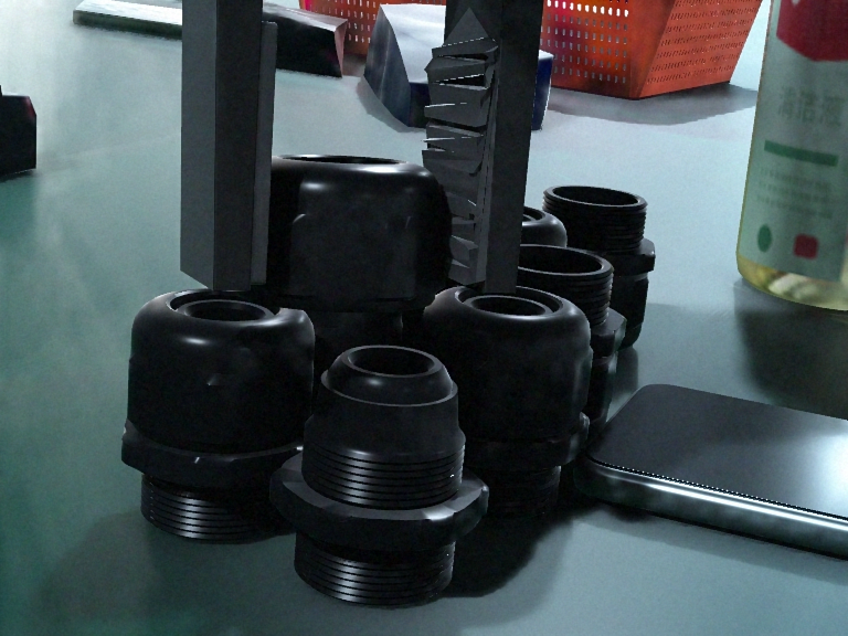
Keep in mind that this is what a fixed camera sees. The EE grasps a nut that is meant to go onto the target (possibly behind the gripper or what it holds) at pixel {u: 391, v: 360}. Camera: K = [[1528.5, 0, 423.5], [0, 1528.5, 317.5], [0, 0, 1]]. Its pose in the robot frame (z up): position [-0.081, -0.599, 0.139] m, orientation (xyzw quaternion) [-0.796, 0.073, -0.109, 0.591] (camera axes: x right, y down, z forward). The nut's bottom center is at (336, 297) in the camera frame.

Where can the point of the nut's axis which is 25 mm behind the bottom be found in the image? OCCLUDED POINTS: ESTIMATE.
(341, 167)

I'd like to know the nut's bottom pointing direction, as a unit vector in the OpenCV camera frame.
[-0.05, 0.99, 0.16]

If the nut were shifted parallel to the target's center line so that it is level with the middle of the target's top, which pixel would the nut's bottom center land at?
(331, 361)

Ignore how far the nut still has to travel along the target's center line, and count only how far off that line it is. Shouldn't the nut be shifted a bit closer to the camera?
No

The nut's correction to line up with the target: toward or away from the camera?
Away

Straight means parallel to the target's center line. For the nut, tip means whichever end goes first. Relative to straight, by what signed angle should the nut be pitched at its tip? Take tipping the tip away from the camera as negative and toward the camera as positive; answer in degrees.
-7.0°

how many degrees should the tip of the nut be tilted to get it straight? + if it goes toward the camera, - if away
-7.0°

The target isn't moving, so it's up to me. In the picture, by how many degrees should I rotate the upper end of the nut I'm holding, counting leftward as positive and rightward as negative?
-2.1°

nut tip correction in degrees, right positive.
-2.1

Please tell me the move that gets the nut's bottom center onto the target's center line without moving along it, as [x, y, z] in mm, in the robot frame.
[12.2, 0.8, 0.0]

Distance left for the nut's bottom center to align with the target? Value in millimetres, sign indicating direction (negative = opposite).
-11.7

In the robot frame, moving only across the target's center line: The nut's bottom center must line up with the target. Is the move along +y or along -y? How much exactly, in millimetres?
+y, 0.8 mm

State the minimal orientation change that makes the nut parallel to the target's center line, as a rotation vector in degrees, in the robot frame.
[7, 0, 0]
